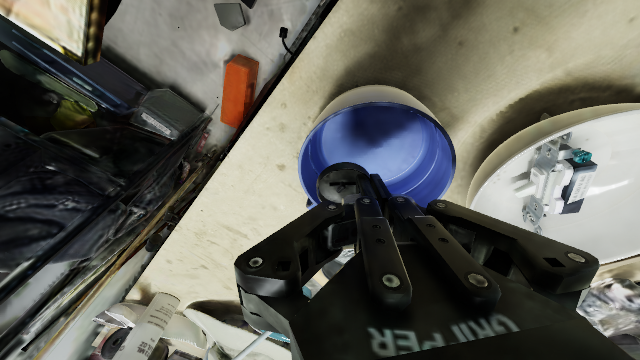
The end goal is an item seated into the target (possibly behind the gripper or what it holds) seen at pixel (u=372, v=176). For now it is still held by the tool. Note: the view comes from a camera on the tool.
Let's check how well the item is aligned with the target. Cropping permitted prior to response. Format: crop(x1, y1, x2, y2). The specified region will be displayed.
crop(190, 0, 540, 350)
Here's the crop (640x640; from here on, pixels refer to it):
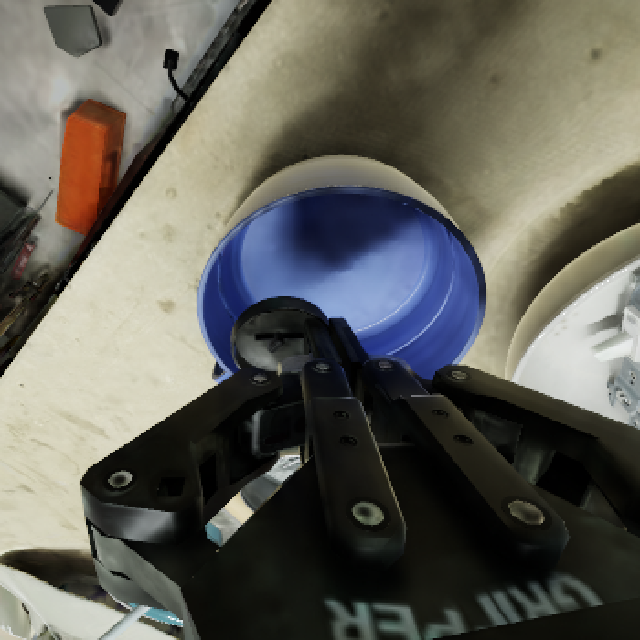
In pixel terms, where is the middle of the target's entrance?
(333,322)
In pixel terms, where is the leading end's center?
(280,335)
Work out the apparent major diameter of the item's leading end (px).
99
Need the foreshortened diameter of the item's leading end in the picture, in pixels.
75
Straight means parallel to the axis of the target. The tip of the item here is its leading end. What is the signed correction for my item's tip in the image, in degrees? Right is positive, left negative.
8°
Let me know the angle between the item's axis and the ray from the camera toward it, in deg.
41
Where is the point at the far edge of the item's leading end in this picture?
(281,370)
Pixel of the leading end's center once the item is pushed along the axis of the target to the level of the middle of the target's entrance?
(281,326)
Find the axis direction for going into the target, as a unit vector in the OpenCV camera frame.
[0.13, -0.63, 0.77]
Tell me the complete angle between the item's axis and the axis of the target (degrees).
8
